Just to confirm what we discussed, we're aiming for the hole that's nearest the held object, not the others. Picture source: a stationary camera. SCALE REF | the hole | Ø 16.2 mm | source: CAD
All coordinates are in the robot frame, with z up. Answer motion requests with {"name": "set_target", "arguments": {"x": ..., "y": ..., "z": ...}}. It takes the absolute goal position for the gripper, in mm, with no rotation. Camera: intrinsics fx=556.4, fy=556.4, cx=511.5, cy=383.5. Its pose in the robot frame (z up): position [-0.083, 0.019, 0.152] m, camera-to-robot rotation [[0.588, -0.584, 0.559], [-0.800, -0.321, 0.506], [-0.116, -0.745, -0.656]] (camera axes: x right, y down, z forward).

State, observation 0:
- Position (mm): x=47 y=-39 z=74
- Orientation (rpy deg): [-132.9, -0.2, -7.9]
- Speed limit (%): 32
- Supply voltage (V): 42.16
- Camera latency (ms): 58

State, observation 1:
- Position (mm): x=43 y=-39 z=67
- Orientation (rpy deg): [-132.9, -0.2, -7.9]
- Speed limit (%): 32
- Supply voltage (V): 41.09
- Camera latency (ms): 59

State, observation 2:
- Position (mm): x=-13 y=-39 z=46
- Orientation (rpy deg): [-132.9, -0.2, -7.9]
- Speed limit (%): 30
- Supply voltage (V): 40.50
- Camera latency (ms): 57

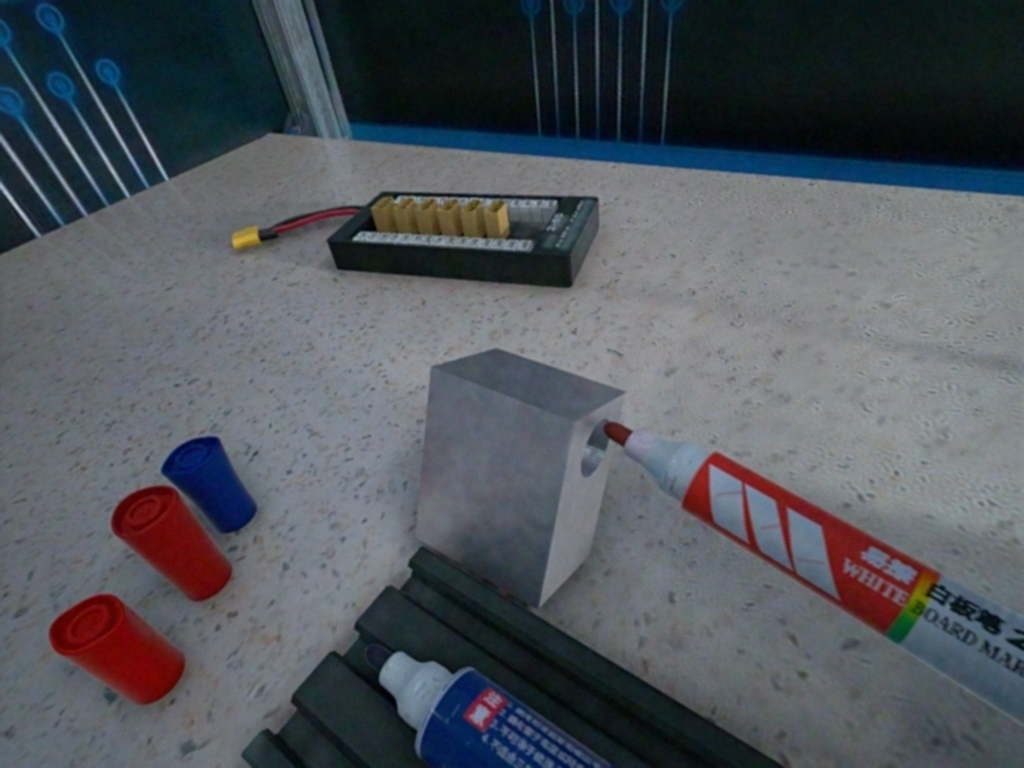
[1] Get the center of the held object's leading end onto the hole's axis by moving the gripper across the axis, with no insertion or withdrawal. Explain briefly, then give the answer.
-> Now at x=-13 y=-39 z=46
Move by x=-2 y=0 z=-7
x: -13 - 2 = -15
y: -39 + 0 = -39
z: 46 - 7 = 39
So: {"name": "set_target", "arguments": {"x": -15, "y": -39, "z": 39}}

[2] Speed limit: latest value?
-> 30%

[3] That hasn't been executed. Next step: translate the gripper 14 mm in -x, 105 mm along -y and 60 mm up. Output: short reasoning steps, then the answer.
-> Now at x=-13 y=-39 z=46
Move by x=-14 y=-105 z=60
x: -13 - 14 = -27
y: -39 - 105 = -144
z: 46 + 60 = 106
So: {"name": "set_target", "arguments": {"x": -27, "y": -144, "z": 106}}

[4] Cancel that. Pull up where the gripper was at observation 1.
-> x=43 y=-39 z=67
